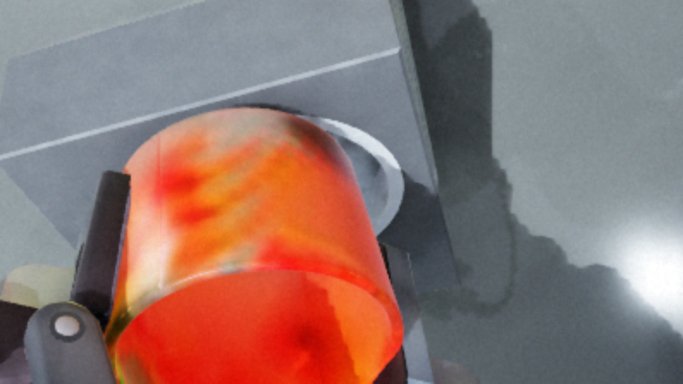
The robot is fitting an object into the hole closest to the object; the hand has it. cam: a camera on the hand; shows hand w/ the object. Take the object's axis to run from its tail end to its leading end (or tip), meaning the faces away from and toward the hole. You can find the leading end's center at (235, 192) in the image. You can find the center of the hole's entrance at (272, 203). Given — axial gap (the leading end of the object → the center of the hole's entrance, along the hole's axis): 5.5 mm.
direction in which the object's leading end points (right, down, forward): [-0.11, -0.68, 0.73]
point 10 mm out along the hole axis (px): (275, 237)
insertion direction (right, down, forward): [-0.06, -0.75, 0.66]
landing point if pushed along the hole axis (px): (234, 172)
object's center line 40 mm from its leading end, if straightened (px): (244, 356)
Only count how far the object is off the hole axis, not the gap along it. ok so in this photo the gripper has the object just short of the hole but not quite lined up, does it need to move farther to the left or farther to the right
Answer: farther to the right
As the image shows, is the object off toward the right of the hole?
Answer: No
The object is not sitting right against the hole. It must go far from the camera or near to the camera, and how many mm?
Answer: Far from the camera, by 12.8 mm.
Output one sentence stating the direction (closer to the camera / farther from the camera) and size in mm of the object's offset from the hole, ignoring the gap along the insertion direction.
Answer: The object is 12.8 mm closer to the camera.
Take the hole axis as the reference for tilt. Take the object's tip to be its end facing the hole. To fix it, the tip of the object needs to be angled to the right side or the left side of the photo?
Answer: It needs to be angled to the right side.
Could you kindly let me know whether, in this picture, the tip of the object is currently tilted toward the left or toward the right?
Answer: The tip is tilted toward the left.
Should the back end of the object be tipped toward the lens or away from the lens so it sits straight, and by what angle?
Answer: Away from the lens, 6°
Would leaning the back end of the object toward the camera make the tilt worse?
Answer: Yes
